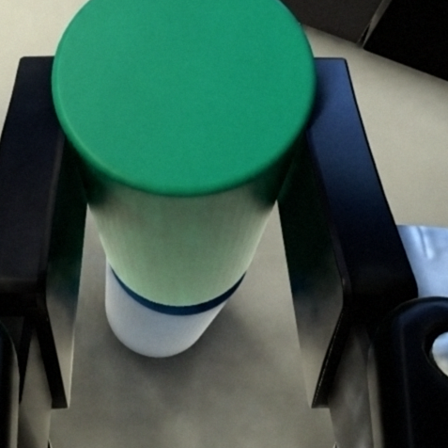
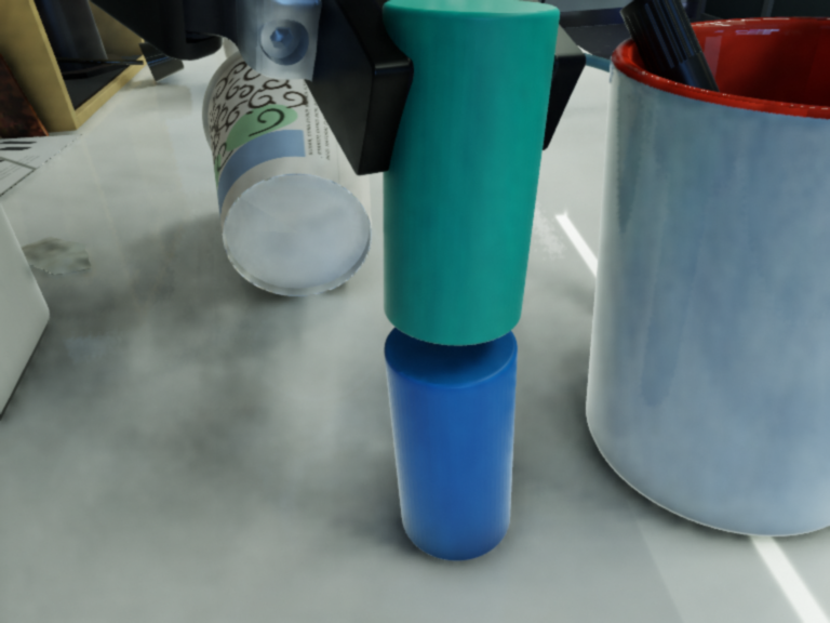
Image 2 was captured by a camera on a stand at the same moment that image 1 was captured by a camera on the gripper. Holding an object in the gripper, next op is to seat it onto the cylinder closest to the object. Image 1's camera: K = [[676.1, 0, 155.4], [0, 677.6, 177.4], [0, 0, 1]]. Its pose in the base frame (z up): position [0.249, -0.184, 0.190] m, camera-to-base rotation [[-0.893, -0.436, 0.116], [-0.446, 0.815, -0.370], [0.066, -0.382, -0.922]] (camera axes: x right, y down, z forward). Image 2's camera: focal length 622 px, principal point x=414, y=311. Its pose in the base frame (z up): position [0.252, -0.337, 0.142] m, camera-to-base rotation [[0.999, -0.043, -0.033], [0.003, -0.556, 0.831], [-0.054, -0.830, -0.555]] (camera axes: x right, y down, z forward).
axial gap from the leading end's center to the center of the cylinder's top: 8.3 mm
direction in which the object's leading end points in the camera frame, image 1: [0.03, 0.37, 0.93]
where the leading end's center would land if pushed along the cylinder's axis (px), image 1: x=175, y=243
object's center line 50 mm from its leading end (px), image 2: x=466, y=60
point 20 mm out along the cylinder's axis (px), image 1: x=190, y=207
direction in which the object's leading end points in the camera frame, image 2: [-0.02, 0.86, 0.51]
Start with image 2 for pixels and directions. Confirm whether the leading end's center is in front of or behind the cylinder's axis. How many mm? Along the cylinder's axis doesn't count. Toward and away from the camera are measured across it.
behind, 0.7 mm
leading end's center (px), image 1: x=179, y=230
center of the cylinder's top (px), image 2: x=450, y=342
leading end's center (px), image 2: x=451, y=309
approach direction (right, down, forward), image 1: [-0.07, 0.38, 0.92]
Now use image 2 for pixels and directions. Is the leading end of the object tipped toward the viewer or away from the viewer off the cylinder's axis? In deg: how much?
toward, 3°
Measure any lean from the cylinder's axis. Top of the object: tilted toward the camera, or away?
Away
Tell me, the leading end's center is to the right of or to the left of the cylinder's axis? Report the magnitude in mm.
right, 0.6 mm
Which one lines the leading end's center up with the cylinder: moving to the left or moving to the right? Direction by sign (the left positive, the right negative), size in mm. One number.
+0.6
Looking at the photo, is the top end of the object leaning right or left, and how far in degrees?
Right, 4°
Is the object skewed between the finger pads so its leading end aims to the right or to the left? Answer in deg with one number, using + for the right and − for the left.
-1
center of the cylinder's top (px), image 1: x=179, y=241
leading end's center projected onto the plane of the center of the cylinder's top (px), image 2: x=452, y=340
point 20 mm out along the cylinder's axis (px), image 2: x=448, y=263
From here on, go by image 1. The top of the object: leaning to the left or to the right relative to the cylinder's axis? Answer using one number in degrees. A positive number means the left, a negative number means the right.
+5
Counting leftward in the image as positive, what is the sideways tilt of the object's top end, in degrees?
5°
